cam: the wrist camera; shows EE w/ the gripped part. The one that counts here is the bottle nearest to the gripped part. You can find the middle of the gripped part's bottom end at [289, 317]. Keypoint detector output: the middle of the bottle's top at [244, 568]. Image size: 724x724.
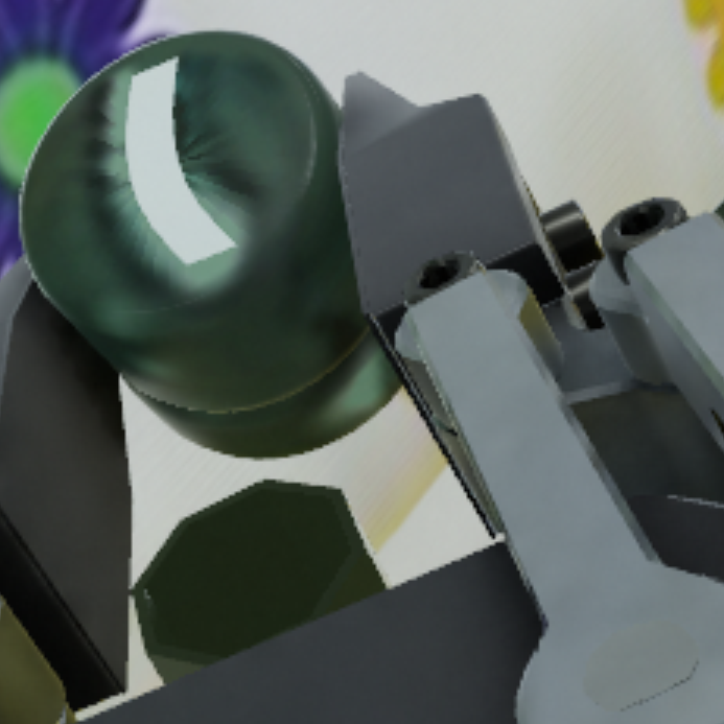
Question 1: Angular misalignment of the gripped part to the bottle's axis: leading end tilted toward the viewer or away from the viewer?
Away
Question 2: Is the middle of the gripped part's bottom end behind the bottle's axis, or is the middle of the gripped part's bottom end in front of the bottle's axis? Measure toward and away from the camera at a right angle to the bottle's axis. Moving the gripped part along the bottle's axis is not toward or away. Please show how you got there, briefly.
Leading end at [289, 317], bottle at [244, 568]
Gap along the axis ≈ 23.4 mm
Pushed straight on, it lands at [379, 489]
Its miss has a component of 5.0 px away from the viewer
Scale that way ≈ 6.2 px/mm
Offset = 5.0 / 6.2 = 0.8 mm
Final answer: Behind
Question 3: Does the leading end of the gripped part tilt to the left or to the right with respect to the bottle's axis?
Right
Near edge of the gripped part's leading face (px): [368, 430]
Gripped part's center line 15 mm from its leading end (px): [228, 242]
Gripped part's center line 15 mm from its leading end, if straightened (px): [227, 196]
